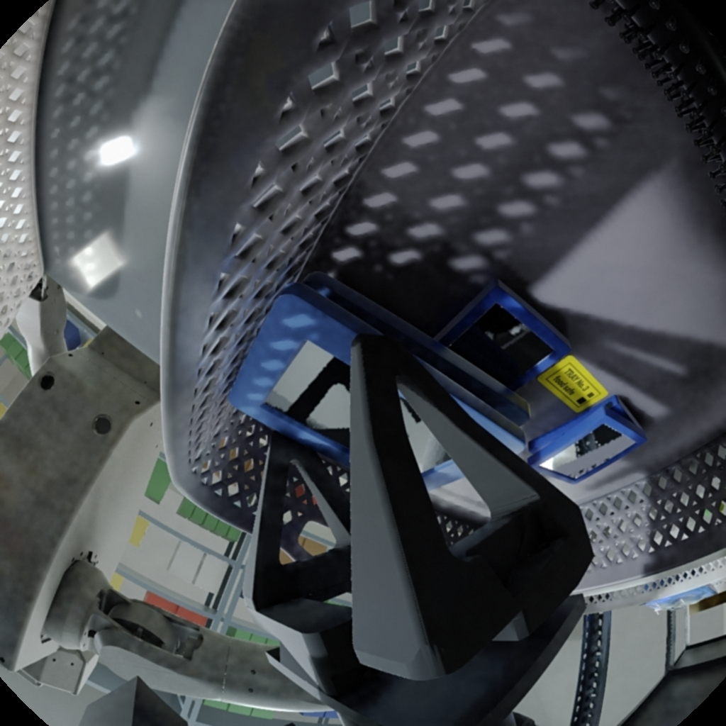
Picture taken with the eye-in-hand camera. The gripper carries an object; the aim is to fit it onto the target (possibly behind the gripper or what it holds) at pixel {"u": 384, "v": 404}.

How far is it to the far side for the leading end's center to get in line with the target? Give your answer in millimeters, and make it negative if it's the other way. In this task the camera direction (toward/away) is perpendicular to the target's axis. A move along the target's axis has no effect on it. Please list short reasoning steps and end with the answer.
Leading end at [372, 414], target at [384, 404]
Gap along the axis ≈ 9.3 mm
Pushed straight on, it lands at [377, 396]
Its miss has a component of 5.6 px to the near side
Scale that way ≈ 1.48 px/mm
Offset = 5.6 / 1.48 = 3.8 mm
Final answer: 3.8
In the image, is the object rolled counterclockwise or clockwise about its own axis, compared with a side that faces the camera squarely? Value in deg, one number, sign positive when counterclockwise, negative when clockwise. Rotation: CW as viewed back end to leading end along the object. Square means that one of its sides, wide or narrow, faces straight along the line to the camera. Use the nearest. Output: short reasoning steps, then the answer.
Across its leading end, its midline runs from [253, 344] to [465, 464]
Square to the camera, that would run from [249, 381] to [496, 442]
So it's rolled about 26° clockwise
Final answer: -26
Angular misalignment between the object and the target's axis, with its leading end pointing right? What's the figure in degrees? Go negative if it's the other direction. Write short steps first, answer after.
Leading end at [372, 414]
10 mm back along its center line: [367, 435]
If it were straight, that would be at [366, 434]
The difference has a component of 0.5 px right
At about 2.65 px/mm, that's 0.5 / 2.65 = 0.2 mm
Its back end leans asin(0.2 / 10) = 1° that way, so its leading end points left
Final answer: -1
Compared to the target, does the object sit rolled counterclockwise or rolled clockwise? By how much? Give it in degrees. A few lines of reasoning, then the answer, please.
Across its leading end, its midline runs from [253, 344] to [465, 464]
Matched to the target, that would run from [251, 350] to [470, 462]
So it's rolled about 4° clockwise
Final answer: Clockwise, 4 degrees
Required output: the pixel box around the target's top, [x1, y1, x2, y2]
[252, 274, 536, 476]
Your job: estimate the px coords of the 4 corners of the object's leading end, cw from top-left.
[291, 273], [530, 433], [414, 486], [231, 390]
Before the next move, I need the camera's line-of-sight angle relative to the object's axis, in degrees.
54 degrees
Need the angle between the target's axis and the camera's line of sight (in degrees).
52 degrees
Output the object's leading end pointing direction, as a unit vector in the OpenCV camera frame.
[0.21, -0.69, 0.69]
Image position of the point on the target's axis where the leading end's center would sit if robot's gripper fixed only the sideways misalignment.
[380, 422]
